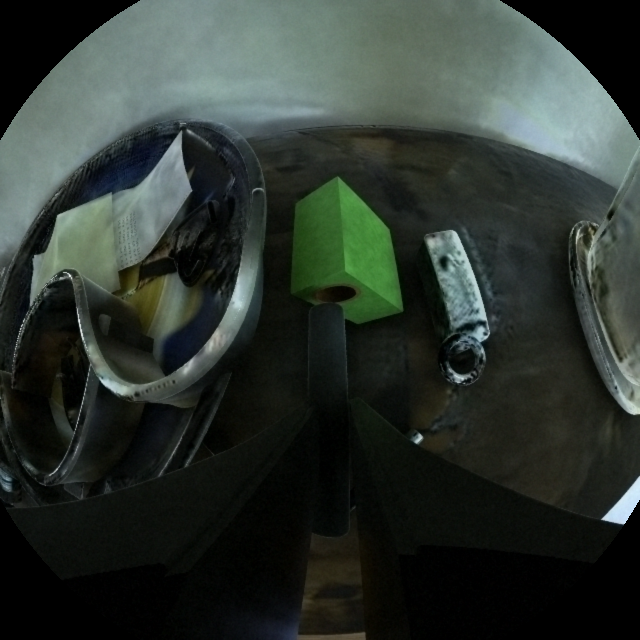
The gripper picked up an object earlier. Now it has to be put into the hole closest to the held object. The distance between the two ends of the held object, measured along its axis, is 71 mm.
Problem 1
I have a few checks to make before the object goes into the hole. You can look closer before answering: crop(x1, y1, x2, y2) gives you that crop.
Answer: crop(200, 200, 450, 450)
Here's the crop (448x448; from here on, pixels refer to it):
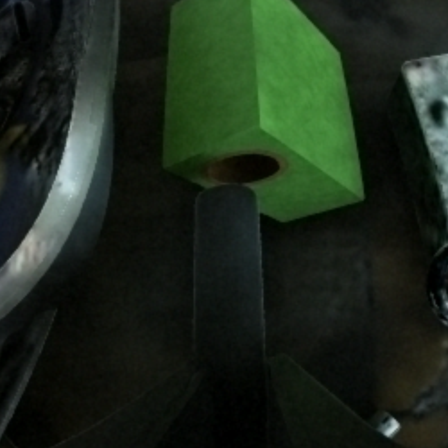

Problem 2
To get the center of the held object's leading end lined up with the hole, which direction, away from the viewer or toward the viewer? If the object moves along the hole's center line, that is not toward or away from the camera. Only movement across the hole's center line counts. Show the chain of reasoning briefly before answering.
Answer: Leading end at [226, 191], hole at [243, 169]
Gap along the axis ≈ 5.8 mm
Pushed straight in, it lands at [225, 162]
Its miss has a component of 7.6 px toward the viewer
Scale that way ≈ 2.4 px/mm
Offset = 7.6 / 2.4 = 3.2 mm
=> Away

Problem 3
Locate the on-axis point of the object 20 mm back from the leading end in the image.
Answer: [228, 303]

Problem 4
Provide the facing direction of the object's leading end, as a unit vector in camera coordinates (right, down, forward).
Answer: [-0.01, -0.94, 0.35]

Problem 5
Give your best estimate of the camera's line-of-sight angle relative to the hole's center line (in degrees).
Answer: 64
